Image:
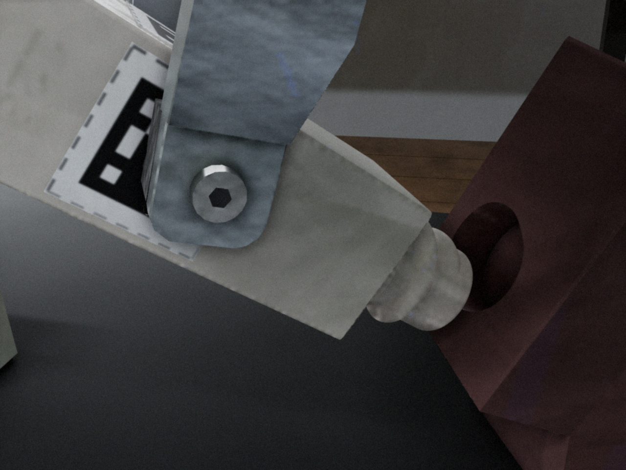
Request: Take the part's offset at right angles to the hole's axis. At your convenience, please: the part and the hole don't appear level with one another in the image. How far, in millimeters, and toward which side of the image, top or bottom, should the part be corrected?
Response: Toward the top, 11 mm
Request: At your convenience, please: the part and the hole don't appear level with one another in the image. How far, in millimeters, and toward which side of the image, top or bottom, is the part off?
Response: Toward the bottom, 11 mm
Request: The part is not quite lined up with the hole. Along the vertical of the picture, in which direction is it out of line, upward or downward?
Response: Downward
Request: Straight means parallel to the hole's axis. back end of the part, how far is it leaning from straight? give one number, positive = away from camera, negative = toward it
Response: -2°
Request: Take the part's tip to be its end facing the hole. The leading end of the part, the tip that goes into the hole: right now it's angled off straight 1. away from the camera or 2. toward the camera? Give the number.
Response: 1
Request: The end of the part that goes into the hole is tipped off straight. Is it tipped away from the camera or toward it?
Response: away
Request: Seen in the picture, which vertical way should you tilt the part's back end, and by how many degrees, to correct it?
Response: Down, 7°
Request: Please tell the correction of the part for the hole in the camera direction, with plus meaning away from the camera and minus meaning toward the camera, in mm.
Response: -5 mm
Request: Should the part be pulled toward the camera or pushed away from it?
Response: pulled
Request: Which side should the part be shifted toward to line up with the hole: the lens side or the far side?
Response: the lens side
